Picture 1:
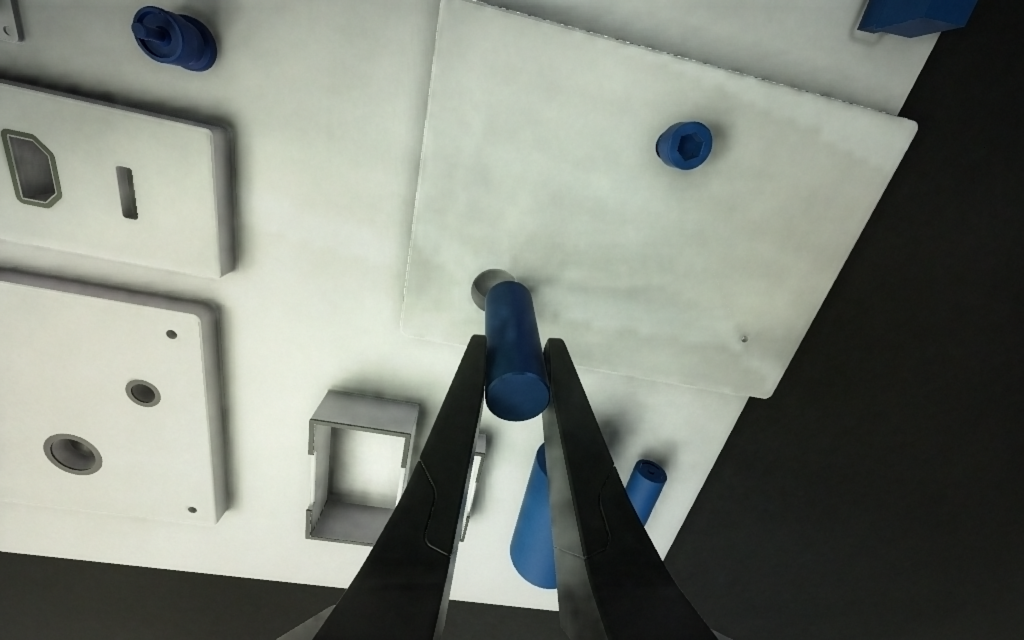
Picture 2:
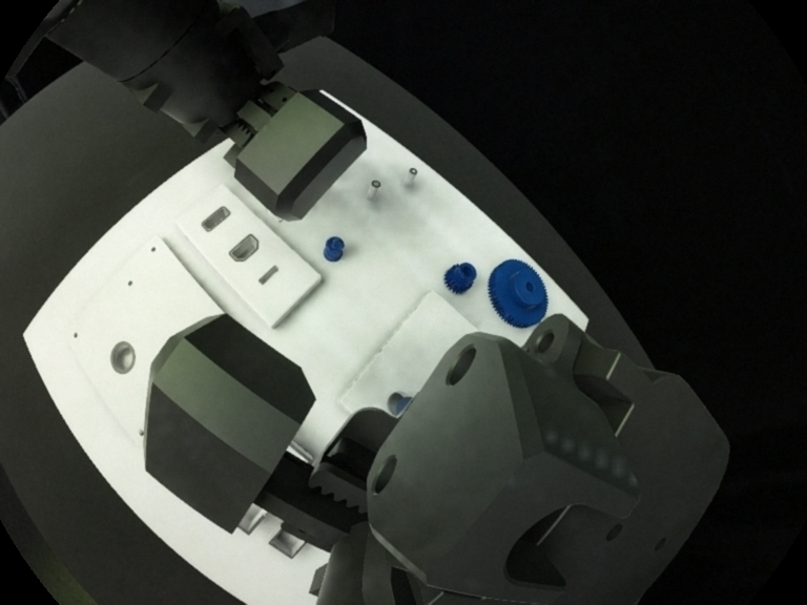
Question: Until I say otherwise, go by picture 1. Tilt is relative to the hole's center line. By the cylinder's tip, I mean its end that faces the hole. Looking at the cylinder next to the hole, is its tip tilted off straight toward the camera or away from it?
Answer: Its tip is tilted off toward the camera.
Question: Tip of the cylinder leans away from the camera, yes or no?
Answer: No
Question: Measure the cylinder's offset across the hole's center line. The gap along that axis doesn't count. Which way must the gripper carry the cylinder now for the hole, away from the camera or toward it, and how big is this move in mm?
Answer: Toward the camera, 1.4 mm.
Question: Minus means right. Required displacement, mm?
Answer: 4.5 mm
